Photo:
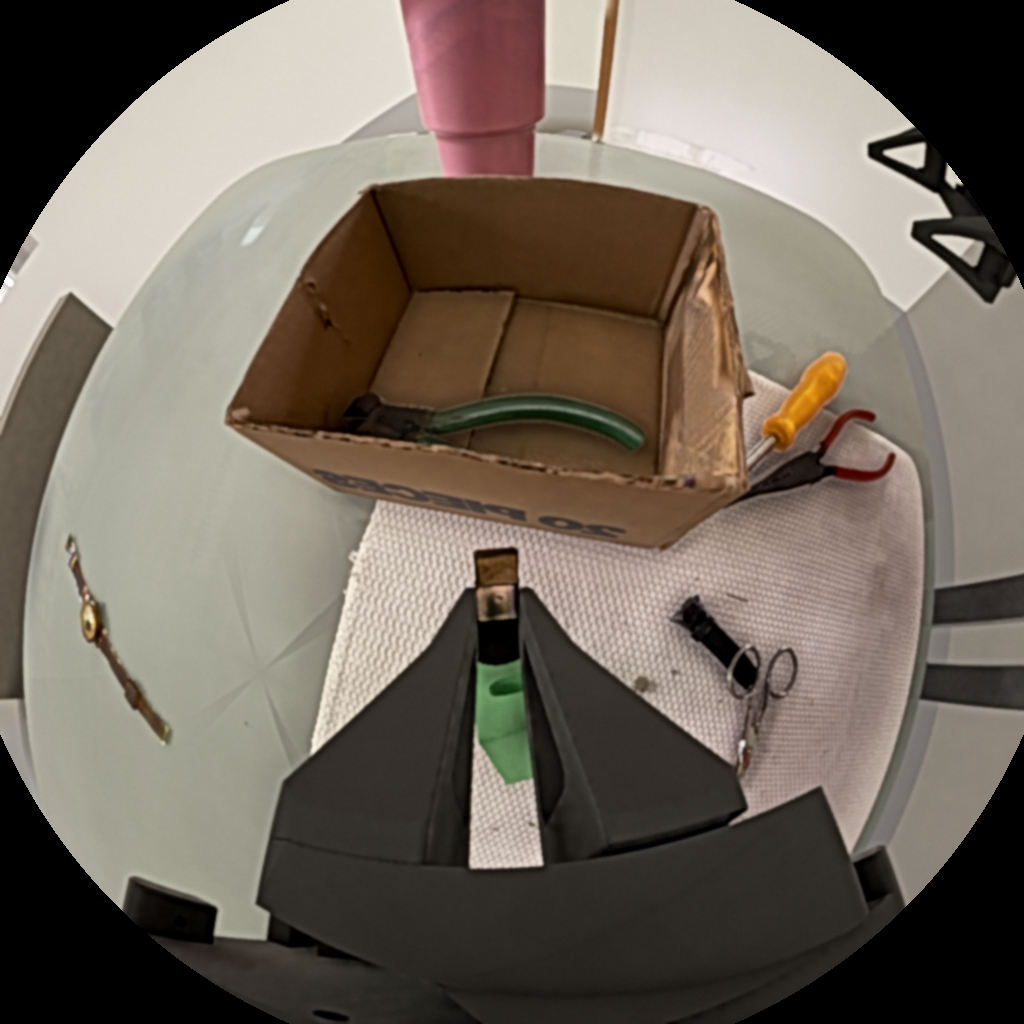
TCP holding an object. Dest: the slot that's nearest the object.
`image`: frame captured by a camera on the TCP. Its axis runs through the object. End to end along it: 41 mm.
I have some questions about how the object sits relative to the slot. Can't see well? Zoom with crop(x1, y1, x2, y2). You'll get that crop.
crop(400, 530, 610, 740)
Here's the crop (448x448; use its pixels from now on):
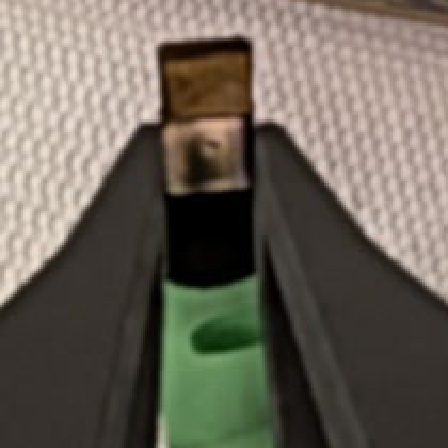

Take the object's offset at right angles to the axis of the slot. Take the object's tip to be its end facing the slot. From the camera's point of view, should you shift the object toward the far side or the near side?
The near side

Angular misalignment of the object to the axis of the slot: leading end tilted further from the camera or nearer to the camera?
further
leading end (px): (213, 282)
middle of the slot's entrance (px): (263, 322)
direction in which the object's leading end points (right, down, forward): [0.01, 0.92, 0.39]
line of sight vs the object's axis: 45°
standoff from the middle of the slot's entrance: 5.9 mm
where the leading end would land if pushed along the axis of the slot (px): (224, 308)
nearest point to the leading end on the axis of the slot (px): (253, 296)
